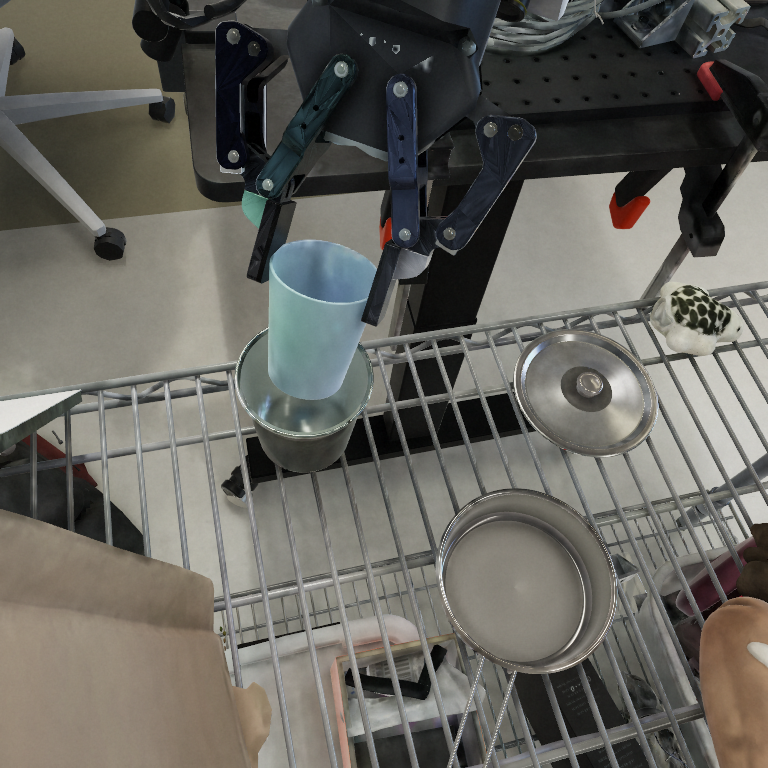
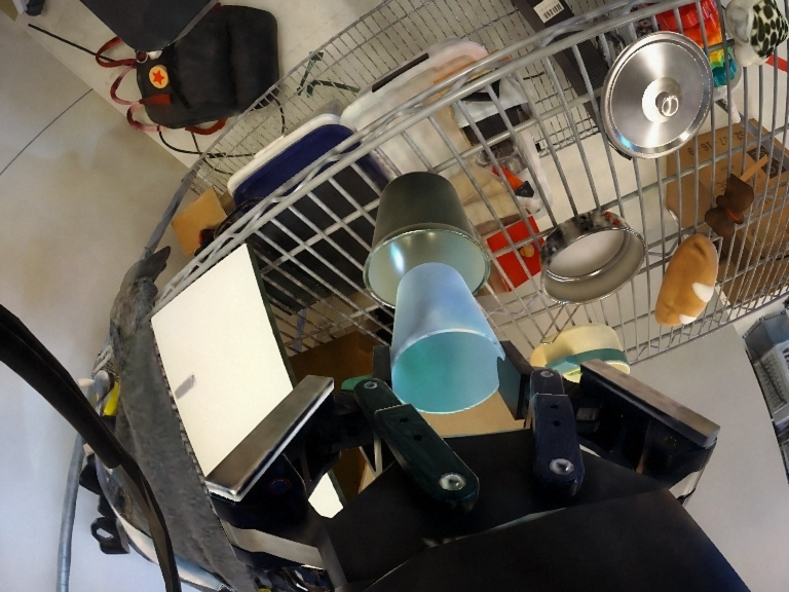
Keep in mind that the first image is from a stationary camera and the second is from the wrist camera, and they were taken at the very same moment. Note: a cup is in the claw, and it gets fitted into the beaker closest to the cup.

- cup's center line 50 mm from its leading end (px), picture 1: (321, 297)
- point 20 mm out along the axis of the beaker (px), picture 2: (430, 304)
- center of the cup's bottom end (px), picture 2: (431, 291)
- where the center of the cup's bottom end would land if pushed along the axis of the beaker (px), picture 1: (305, 382)
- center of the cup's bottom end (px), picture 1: (305, 375)
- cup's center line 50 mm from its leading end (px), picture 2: (443, 349)
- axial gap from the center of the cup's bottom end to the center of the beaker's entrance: 7.6 mm
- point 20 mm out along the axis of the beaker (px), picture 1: (305, 354)

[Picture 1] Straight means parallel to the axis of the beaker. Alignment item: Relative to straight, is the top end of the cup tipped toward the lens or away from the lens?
The top end is tipped 18° away from the lens.

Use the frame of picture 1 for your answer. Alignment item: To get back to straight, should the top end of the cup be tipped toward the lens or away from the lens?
The top end should be tipped 18° toward the lens.

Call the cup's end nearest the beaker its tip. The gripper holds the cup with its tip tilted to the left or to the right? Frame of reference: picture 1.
The tip is tilted to the left.

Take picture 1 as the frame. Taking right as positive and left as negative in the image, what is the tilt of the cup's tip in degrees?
-8°
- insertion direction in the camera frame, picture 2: [-0.02, -0.80, 0.60]
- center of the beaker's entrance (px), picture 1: (304, 374)

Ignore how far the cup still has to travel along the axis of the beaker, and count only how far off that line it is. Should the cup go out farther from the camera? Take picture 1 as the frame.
Yes

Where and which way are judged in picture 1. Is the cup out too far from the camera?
No
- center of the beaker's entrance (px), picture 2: (427, 276)
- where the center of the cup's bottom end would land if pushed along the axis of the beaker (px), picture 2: (430, 281)
